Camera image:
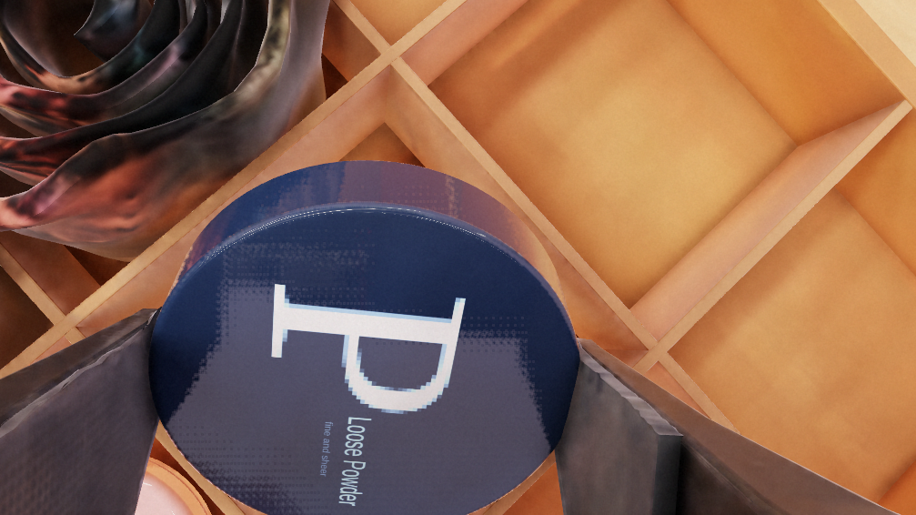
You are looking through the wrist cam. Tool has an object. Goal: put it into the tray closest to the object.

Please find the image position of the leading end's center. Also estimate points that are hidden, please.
[372, 336]
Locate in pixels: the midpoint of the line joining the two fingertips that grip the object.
[374, 313]
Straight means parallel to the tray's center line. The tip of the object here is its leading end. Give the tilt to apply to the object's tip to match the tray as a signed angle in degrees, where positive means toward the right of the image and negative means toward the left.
-2°
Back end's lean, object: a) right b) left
b
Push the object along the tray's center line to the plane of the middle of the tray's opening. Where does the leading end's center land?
[370, 337]
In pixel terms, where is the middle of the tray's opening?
[374, 339]
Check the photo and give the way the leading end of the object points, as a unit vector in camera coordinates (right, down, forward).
[-0.05, -0.52, 0.85]
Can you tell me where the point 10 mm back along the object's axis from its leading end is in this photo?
[369, 376]
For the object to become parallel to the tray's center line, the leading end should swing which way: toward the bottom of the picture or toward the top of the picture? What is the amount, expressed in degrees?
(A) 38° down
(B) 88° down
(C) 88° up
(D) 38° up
A
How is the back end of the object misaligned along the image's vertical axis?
Tilted down
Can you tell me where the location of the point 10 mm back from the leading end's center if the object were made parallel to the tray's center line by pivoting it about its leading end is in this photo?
[373, 336]
